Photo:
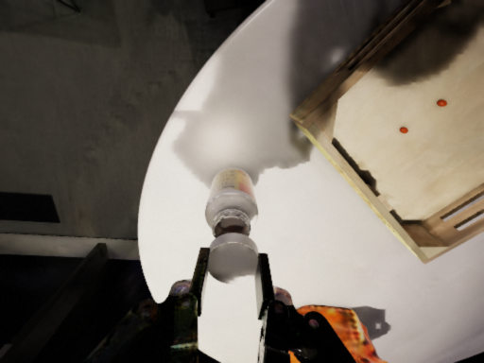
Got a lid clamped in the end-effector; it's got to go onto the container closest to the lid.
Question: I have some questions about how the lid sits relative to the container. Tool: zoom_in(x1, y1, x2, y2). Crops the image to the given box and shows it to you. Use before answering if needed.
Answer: zoom_in(190, 190, 290, 290)
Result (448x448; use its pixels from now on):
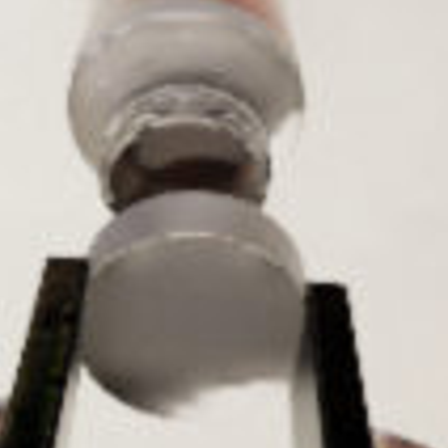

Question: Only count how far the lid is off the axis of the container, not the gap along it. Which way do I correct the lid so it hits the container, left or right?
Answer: left

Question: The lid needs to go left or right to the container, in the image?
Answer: Left

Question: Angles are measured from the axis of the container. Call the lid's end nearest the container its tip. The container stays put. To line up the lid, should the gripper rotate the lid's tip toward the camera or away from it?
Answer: Rotate the tip 5° toward the camera.

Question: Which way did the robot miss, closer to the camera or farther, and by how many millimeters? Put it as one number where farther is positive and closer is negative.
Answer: -3.5 mm

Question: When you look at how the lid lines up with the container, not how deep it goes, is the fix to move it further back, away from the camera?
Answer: Yes
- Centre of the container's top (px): [185, 187]
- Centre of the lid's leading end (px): [193, 285]
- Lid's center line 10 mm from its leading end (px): [192, 327]
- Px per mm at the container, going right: 4.8
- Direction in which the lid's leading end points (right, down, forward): [-0.02, -0.36, 0.93]
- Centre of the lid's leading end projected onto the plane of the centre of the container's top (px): [194, 173]
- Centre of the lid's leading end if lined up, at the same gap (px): [182, 300]
